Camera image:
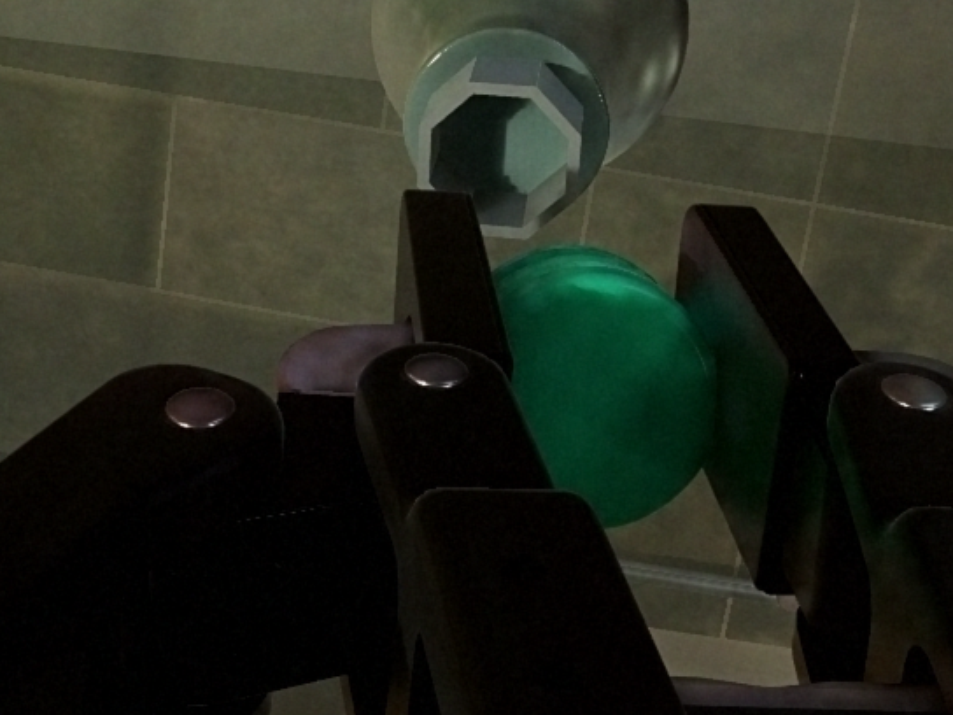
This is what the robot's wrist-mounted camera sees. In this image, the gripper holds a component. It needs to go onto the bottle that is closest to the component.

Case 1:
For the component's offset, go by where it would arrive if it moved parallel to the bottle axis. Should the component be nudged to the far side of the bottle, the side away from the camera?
No

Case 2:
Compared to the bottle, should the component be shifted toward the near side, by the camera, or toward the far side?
Toward the near side, 12.9 mm.

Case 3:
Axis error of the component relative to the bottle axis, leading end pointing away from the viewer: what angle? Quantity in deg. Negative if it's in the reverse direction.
12

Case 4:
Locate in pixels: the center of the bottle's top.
(497, 162)

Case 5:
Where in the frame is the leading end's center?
(564, 363)

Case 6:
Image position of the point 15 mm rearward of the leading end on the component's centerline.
(594, 405)

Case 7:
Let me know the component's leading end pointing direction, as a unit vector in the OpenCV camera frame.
[-0.07, -0.08, 0.99]

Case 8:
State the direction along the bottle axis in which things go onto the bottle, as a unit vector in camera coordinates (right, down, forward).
[0.15, -0.26, 0.96]

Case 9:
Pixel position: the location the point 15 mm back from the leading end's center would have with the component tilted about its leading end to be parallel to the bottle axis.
(559, 431)

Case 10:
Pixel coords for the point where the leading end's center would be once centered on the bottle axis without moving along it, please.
(481, 234)

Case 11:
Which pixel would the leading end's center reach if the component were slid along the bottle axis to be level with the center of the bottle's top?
(570, 276)
